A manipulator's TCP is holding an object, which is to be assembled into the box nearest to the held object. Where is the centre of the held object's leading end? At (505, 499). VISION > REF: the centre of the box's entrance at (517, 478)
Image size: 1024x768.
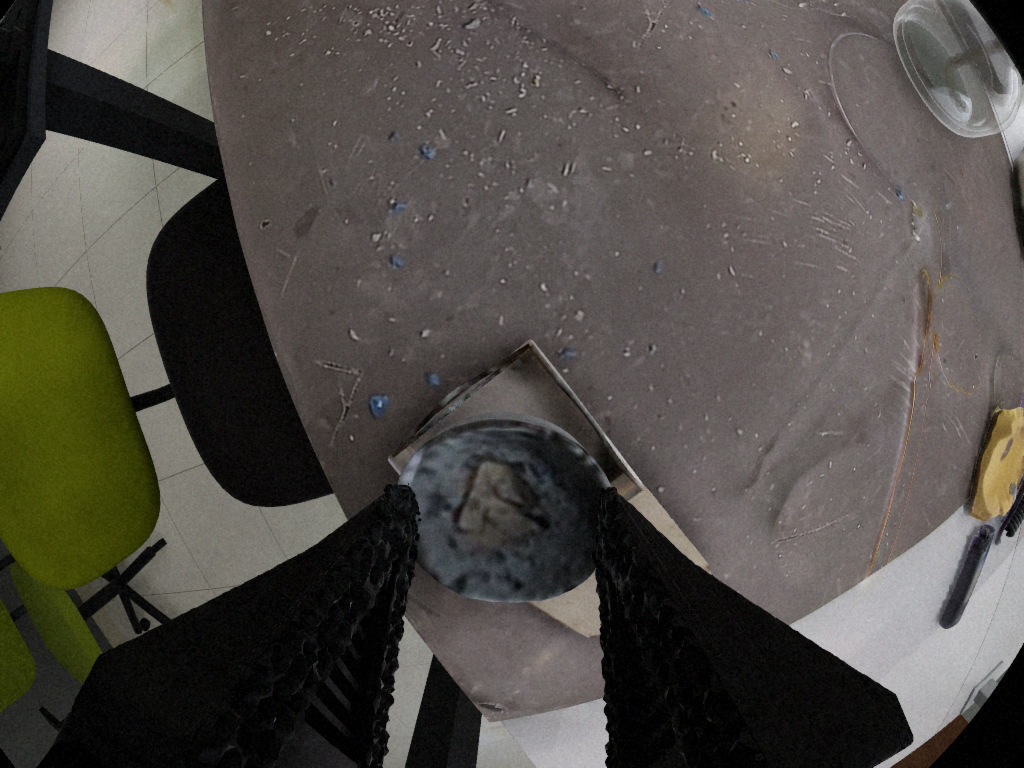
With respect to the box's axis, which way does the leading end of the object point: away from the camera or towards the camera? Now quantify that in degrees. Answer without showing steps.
Towards, 1 degree
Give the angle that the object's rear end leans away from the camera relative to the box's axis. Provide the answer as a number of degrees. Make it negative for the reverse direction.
1
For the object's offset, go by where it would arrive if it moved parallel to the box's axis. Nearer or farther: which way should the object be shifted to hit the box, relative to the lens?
Nearer
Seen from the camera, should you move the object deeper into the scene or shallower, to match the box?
Shallower
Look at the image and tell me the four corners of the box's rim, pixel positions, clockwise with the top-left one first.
(389, 460), (531, 347), (643, 491), (505, 583)
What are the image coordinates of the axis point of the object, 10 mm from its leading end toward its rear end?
(503, 518)
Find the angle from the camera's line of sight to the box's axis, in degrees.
23 degrees
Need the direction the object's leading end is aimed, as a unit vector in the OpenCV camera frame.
[0.02, -0.20, 0.98]
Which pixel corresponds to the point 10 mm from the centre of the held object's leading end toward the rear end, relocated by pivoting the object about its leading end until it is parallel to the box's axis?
(503, 518)
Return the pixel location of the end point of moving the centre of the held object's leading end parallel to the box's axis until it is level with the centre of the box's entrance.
(506, 486)
